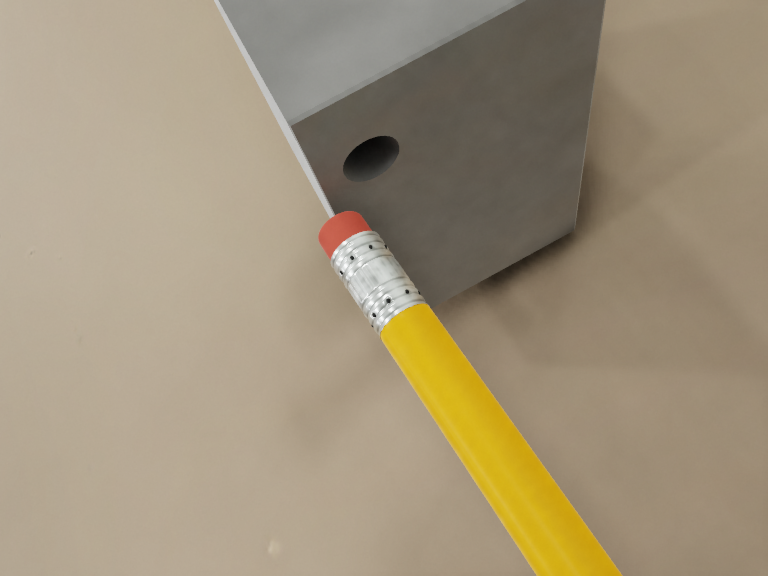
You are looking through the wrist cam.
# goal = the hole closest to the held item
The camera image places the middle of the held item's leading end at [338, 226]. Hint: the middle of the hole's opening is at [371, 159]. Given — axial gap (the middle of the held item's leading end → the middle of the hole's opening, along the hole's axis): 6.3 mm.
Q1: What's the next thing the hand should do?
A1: Tilt the held item's rear end 5 degrees to the left, pivoting on its leading end. Move the held item 8.3 mm to the right. Then push it straight in.
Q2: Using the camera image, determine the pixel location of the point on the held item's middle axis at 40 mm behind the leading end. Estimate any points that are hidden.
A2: [518, 489]
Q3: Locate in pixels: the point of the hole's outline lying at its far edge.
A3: [379, 175]
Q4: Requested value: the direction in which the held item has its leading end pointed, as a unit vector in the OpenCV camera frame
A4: [-0.51, -0.74, 0.43]
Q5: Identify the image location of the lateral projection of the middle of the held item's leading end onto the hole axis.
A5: [392, 193]
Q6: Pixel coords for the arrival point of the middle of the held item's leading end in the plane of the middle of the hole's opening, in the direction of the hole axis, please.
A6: [319, 191]
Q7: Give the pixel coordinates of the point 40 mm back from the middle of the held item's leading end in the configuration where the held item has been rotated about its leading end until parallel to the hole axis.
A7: [493, 505]
